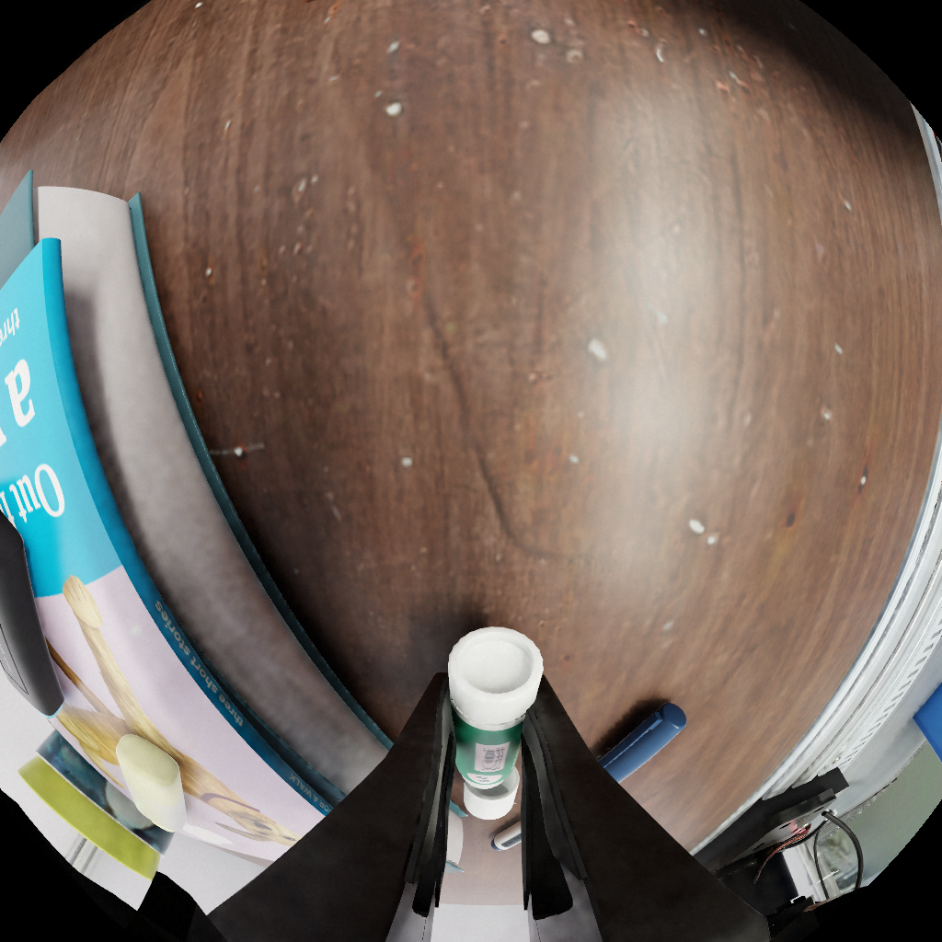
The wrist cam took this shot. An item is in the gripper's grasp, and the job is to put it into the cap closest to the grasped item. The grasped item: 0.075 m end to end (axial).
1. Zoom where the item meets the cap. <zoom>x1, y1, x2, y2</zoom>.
<zoom>370, 630, 600, 860</zoom>
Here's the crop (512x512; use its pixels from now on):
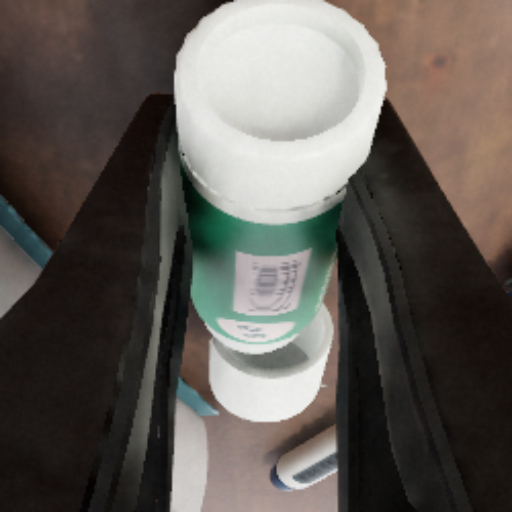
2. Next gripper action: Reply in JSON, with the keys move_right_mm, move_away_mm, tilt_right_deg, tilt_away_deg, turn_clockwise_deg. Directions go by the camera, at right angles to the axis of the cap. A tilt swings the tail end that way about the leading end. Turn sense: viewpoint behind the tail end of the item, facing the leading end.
{"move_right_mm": 3.0, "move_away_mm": -0.2, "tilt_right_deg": -1, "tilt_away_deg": 12, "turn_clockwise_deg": 0}
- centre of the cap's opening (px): (271, 327)
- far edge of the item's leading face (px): (259, 271)
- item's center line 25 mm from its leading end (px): (260, 261)
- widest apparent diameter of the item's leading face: 96 px
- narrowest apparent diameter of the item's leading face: 83 px
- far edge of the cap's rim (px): (276, 285)
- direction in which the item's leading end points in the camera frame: [-0.01, 0.87, 0.49]
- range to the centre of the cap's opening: 15.4 cm
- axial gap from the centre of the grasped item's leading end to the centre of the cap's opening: 4 mm
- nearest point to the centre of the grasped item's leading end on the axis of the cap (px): (273, 315)
